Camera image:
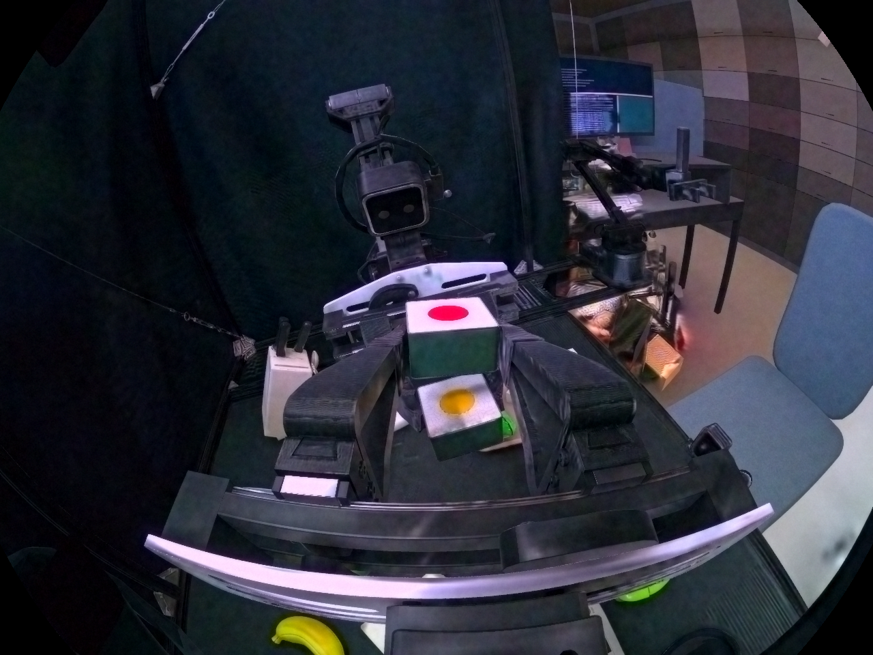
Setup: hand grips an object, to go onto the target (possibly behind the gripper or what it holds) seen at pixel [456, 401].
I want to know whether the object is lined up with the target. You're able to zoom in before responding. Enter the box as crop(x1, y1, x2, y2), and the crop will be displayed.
crop(340, 310, 550, 520)
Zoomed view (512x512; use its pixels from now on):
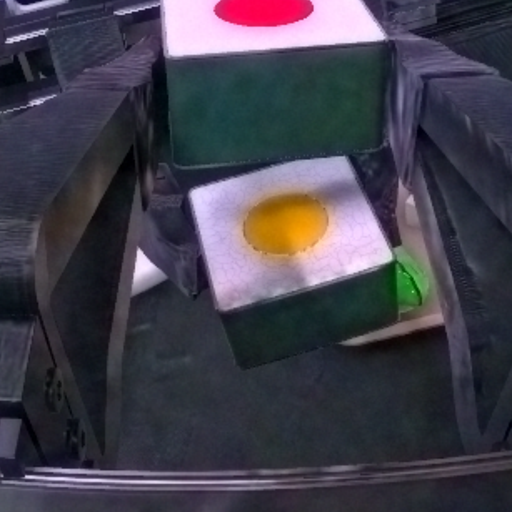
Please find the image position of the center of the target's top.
x=285, y=222
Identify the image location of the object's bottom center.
x=266, y=111
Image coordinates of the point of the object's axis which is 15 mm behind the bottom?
x=264, y=41
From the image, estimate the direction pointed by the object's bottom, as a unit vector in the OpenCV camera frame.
[0.03, 0.91, 0.41]
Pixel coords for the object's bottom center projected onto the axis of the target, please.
x=265, y=123
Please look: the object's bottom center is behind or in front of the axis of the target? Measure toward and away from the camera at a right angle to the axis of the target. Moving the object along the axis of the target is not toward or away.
behind
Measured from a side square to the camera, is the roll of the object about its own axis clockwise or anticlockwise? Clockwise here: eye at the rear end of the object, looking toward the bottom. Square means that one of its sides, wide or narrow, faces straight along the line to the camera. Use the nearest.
anticlockwise
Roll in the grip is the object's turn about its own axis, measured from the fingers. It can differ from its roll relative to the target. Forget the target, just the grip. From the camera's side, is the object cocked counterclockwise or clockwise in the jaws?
counterclockwise
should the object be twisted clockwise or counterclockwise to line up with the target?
counterclockwise
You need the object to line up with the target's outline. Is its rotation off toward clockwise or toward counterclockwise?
It's off toward clockwise.
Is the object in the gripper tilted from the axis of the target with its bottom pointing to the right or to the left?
left
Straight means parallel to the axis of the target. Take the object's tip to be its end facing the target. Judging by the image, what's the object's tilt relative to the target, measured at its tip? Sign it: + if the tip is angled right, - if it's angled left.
-8.6°
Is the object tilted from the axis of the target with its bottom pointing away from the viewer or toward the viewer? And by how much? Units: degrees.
toward, 9.4°
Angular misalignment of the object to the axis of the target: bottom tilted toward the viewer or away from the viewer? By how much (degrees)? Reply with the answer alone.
toward, 9.4°
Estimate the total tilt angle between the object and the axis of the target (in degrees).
12.7°
